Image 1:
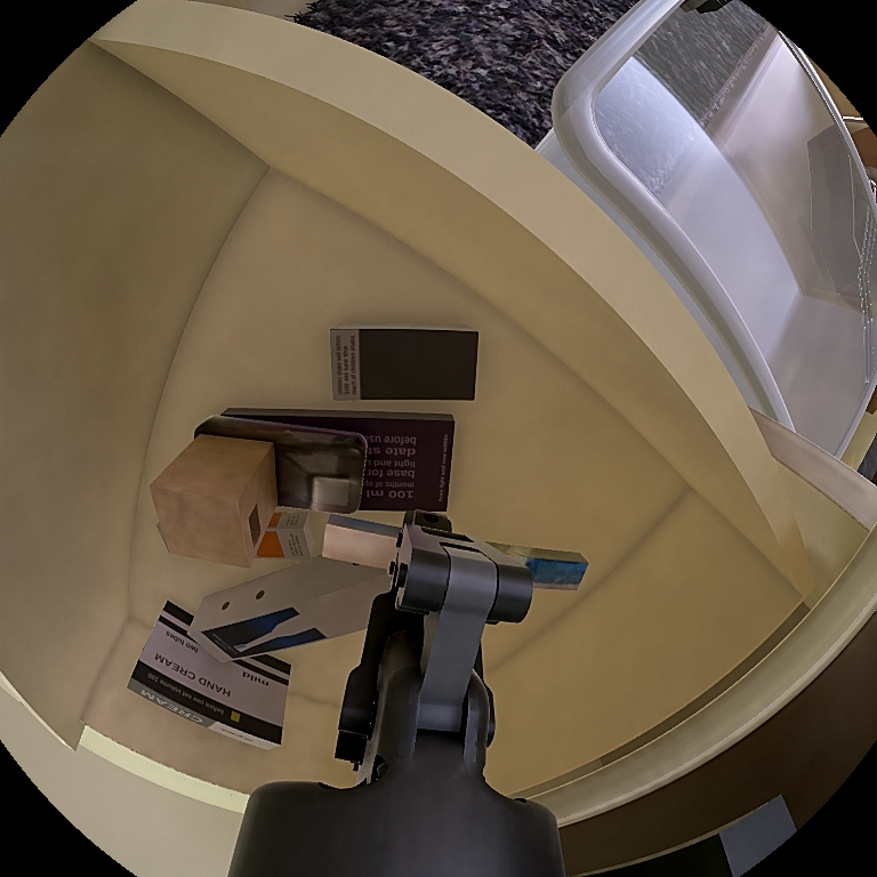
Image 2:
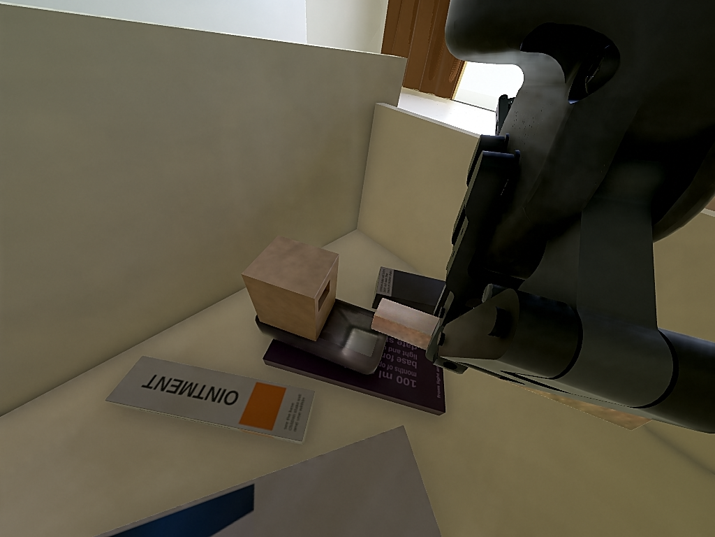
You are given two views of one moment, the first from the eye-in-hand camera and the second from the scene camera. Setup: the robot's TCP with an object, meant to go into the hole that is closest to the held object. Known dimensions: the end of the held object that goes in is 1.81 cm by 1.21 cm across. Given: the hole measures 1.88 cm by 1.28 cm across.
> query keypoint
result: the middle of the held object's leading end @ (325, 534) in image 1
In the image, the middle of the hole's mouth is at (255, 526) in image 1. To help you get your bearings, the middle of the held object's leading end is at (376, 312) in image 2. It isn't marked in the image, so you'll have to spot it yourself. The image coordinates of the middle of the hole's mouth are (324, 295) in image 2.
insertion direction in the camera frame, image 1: [-0.98, -0.09, -0.16]
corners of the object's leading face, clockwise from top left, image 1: (330, 512), (326, 544), (321, 556), (325, 523)
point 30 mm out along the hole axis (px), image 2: (368, 310)
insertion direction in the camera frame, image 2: [-0.95, -0.30, 0.12]
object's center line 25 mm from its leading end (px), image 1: (377, 545)
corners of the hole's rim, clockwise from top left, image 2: (330, 279), (329, 290), (318, 312), (318, 301)
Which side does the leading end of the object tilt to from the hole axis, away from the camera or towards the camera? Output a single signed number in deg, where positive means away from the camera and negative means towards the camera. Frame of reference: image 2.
6
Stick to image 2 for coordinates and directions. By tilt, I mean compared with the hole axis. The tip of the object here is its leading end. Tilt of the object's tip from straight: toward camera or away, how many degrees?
Away, 6°
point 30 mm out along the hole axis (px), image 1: (314, 533)
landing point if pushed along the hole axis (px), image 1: (254, 525)
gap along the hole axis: 36 mm
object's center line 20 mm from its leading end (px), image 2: (407, 324)
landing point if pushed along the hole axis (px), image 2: (324, 295)
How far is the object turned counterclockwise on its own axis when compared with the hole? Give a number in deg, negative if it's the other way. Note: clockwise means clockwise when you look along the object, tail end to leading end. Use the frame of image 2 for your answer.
-12
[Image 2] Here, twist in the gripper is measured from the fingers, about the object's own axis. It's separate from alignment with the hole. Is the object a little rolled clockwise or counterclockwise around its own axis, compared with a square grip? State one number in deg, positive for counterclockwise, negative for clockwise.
-10
